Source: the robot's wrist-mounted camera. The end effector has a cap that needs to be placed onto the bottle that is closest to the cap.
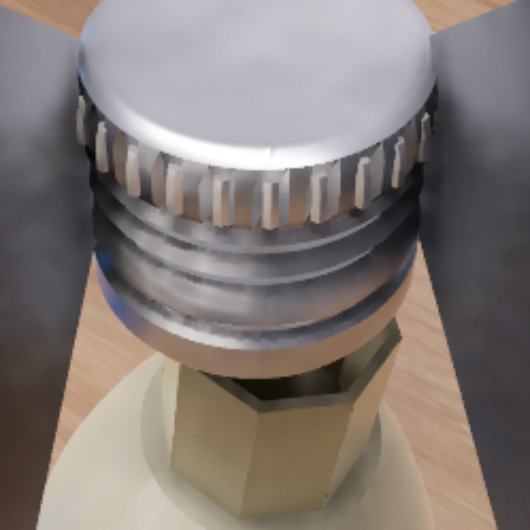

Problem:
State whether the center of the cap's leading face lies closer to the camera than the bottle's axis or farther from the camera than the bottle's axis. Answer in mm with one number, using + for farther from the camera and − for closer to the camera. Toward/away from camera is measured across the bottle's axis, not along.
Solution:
-5
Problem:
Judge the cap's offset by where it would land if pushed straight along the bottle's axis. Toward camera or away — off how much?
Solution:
5 mm toward the camera.
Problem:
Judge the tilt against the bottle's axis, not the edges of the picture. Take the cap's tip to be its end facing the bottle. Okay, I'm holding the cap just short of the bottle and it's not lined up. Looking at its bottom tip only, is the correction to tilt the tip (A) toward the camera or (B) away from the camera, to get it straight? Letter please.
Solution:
B
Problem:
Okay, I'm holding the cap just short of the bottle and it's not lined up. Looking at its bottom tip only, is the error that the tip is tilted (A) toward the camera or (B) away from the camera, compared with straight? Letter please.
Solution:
A
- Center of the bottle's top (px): [284, 309]
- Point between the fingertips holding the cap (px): [244, 86]
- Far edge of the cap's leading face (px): [276, 146]
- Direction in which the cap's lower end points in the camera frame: [-0.02, 0.79, 0.62]
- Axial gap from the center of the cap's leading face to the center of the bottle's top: 15 mm
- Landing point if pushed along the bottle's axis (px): [241, 335]
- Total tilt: 6°
